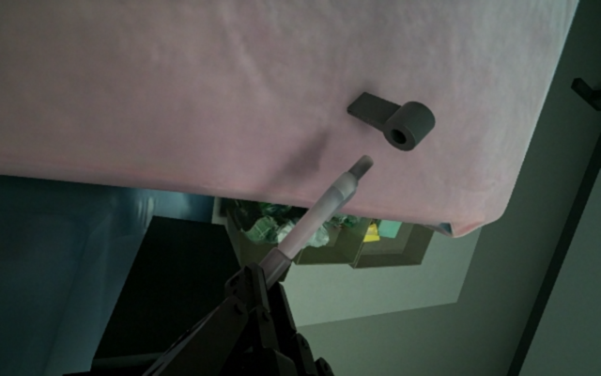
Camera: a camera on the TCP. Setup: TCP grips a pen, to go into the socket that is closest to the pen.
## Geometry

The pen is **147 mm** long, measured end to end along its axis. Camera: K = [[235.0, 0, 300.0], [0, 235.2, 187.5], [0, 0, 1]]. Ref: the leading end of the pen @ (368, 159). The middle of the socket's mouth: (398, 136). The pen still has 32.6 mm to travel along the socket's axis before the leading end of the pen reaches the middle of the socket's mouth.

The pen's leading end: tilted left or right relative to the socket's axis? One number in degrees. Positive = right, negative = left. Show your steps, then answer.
Leading end at (368, 159)
50 mm back along its center line: (325, 207)
If it were straight, that would be at (322, 205)
The difference has a component of 3.6 px right
At about 1.42 px/mm, that's 3.6 / 1.42 = 2.5 mm
Its tail end leans asin(2.5 / 50) = 3° that way, so its leading end points left
Answer: -3
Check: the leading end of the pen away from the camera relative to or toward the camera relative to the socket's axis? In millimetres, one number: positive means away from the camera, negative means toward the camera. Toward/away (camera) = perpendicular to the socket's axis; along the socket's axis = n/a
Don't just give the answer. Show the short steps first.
Leading end at (368, 159), socket at (398, 136)
Gap along the axis ≈ 32.6 mm
Pushed straight in, it lands at (396, 131)
Its miss has a component of 2.7 px toward the camera
Scale that way ≈ 0.78 px/mm
Offset = 2.7 / 0.78 = 3.5 mm
Answer: -3.5
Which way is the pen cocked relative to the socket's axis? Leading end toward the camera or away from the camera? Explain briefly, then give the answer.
If it were straight, the pen would be seen about 64° from end-on
It's seen about 60° from end-on
Its tail end leans 64 - 60 = 4° toward the camera, so its leading end points away from the camera
Answer: Away
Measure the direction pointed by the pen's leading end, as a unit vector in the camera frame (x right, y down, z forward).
[0.67, -0.70, 0.24]
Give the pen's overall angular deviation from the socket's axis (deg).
5 degrees
